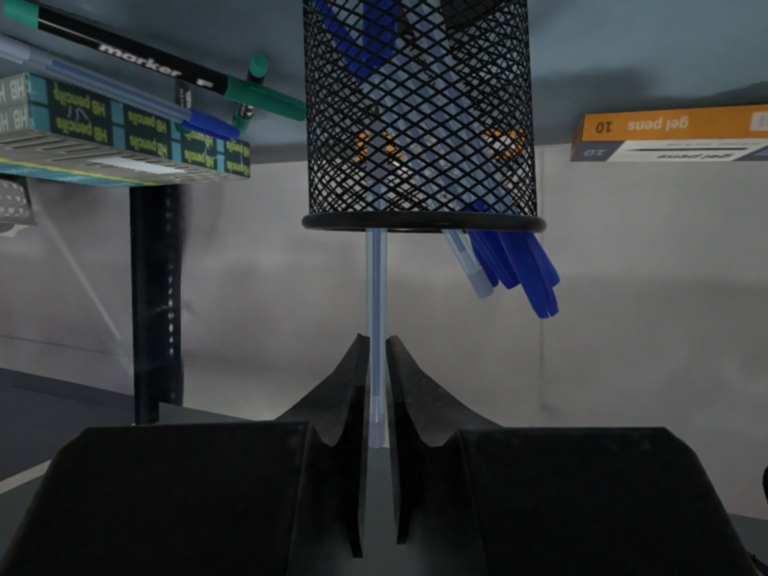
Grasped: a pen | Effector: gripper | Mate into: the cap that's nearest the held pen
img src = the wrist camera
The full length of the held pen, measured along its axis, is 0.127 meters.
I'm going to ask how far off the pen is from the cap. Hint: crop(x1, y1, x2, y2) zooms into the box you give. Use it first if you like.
crop(270, 0, 470, 200)
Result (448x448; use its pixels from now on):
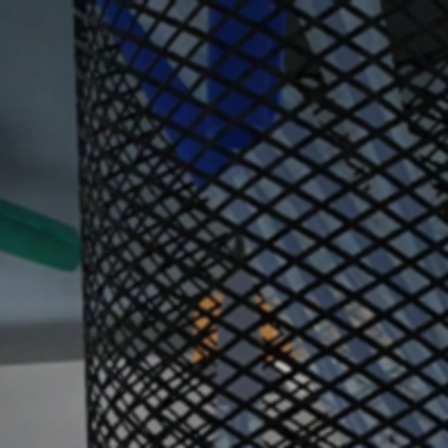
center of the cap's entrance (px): (238,137)
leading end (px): (239,226)
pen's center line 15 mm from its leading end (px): (239,336)
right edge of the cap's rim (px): (264,138)
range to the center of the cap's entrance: 15.0 cm
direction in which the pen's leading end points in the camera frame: [0.01, -0.97, -0.25]
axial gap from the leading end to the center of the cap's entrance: 13.6 mm
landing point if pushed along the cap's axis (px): (241,126)
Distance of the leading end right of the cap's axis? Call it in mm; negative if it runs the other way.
0.3
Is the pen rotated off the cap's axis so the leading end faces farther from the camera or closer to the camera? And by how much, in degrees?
7 degrees closer
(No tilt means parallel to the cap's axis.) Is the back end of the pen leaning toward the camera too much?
No
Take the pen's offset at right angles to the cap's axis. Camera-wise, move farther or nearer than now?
Farther
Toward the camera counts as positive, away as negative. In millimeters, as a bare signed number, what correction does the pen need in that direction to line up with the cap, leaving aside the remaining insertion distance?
-3.8
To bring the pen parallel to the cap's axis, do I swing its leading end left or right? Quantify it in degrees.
1 degree right
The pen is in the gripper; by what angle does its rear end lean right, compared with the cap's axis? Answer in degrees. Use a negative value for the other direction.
1
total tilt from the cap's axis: 7 degrees
